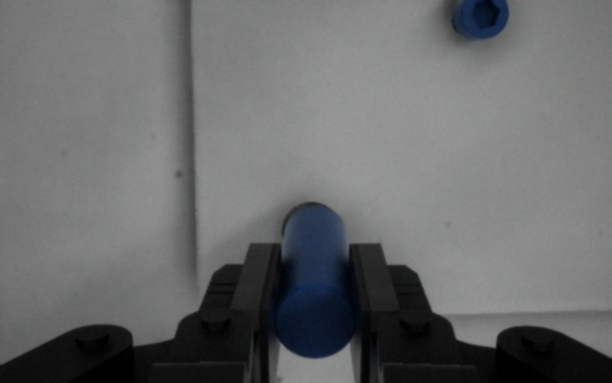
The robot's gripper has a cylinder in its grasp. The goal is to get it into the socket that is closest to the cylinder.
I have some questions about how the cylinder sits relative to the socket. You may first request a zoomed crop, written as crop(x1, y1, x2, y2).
crop(160, 140, 370, 350)
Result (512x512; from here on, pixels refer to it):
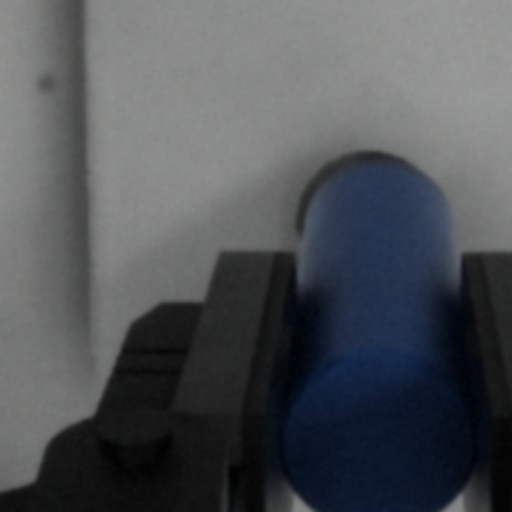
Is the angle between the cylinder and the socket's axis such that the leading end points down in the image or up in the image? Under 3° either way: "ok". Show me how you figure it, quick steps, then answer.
Leading end at (379, 229)
50 mm back along its center line: (378, 443)
If it were straight, that would be at (438, 343)
The difference has a component of 101.8 px down in the image
At about 12.36 px/mm, that's 101.8 / 12.36 = 8.2 mm
Its back end leans asin(8.2 / 50) = 9° that way, so its leading end points up in the image
So: Up
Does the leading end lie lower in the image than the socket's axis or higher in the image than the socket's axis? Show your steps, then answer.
Leading end at (379, 229), socket at (369, 223)
Gap along the axis ≈ 14.1 mm
Pushed straight in, it lands at (368, 206)
Its miss has a component of 16.8 px up in the image
Scale that way ≈ 8.58 px/mm
Offset = 16.8 / 8.58 = 2.0 mm
So: Higher
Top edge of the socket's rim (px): (369, 150)
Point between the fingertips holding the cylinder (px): (378, 382)
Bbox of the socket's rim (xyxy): [296, 151, 441, 294]
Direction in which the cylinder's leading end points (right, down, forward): [0.01, -0.28, 0.96]
